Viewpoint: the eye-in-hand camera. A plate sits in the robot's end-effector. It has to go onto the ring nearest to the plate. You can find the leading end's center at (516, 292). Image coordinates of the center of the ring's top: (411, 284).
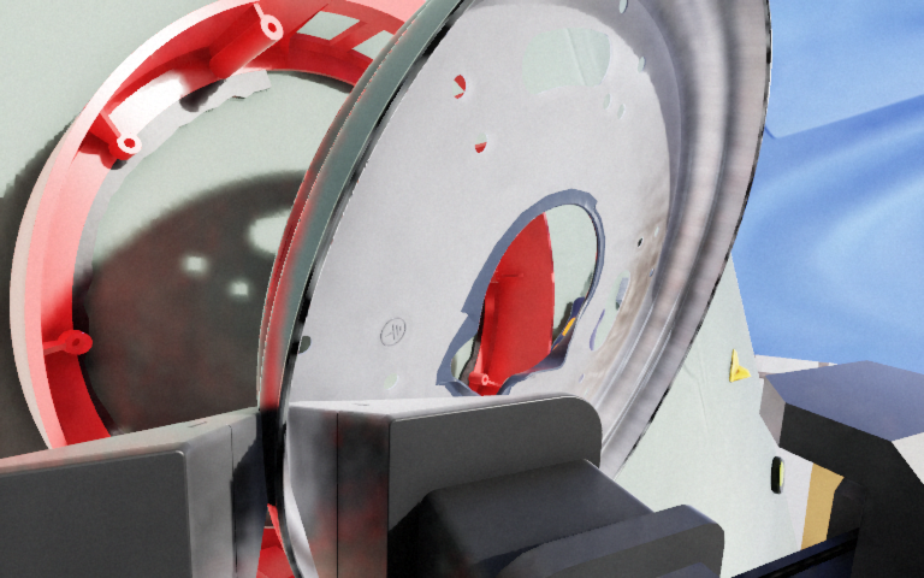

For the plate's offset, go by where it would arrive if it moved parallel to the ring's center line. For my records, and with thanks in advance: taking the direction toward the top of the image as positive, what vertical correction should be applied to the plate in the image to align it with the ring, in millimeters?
+2.6 mm
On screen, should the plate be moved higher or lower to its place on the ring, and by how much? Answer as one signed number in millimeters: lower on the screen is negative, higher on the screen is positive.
+2.6 mm
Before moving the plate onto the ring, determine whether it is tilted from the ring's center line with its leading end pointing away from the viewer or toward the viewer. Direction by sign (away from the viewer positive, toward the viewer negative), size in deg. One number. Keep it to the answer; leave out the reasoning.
0
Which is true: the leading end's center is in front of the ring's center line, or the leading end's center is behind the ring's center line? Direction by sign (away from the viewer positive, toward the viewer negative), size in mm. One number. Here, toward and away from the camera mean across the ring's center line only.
17.3
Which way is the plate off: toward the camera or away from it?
Away from the camera, 17.3 mm.
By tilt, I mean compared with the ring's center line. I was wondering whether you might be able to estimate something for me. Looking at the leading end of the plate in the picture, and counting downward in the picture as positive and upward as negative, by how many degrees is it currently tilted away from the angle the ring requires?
-21°
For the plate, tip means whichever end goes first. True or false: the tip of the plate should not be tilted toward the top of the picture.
True
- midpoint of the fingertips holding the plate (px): (281, 419)
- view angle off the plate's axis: 57°
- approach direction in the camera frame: [-0.74, -0.01, 0.67]
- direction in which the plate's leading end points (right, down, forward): [-0.69, -0.36, 0.63]
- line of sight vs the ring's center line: 42°
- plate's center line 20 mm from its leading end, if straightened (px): (564, 292)
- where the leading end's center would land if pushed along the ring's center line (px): (441, 291)
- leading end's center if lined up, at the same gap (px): (487, 284)
